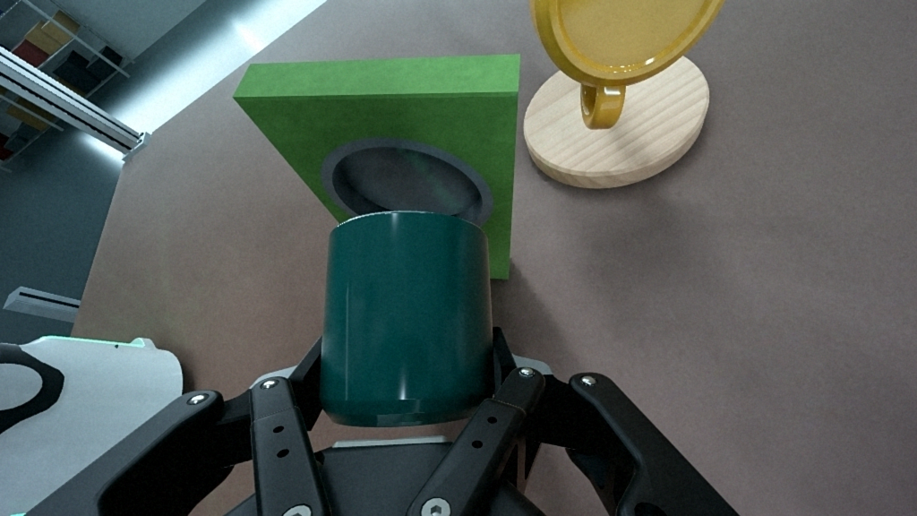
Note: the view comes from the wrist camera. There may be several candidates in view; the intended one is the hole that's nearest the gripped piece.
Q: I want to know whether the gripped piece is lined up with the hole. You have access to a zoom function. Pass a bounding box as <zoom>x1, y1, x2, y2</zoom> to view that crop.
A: <zoom>200, 40, 630, 470</zoom>
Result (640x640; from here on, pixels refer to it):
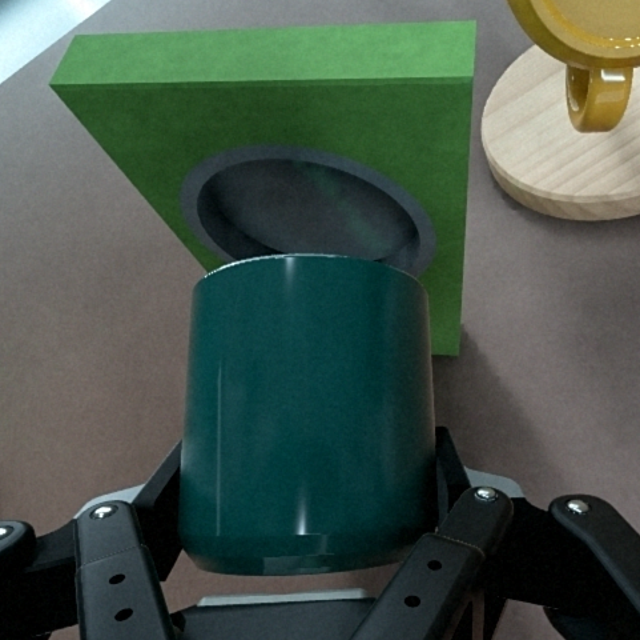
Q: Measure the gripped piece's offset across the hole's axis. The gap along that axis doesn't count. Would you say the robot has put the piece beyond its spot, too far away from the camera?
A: No
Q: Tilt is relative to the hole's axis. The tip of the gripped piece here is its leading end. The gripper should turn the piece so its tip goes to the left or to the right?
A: So the tip goes to the right.
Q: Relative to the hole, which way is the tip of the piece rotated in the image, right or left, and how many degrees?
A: Left, 10 degrees
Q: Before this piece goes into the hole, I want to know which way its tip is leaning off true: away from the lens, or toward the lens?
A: Toward the lens
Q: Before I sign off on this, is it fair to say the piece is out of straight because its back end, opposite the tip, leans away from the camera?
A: Yes
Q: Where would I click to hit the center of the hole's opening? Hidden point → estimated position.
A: [310, 237]
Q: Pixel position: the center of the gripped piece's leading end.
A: [313, 301]
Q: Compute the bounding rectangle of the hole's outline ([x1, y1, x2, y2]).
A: [197, 158, 420, 290]
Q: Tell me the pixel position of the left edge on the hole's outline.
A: [197, 212]
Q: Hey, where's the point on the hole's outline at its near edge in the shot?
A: [323, 164]
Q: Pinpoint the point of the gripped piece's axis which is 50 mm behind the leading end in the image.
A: [313, 465]
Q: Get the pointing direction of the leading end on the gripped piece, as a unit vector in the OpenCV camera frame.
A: [-0.04, -0.96, 0.29]
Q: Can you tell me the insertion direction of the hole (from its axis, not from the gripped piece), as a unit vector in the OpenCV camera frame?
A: [0.11, -0.91, 0.41]
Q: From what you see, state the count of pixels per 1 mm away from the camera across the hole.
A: 1.5
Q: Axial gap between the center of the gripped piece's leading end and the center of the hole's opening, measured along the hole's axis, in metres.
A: 0.0267 m
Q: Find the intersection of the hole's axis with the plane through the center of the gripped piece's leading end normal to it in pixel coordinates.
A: [296, 306]
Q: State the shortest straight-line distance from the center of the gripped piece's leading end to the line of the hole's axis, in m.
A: 0.0079 m
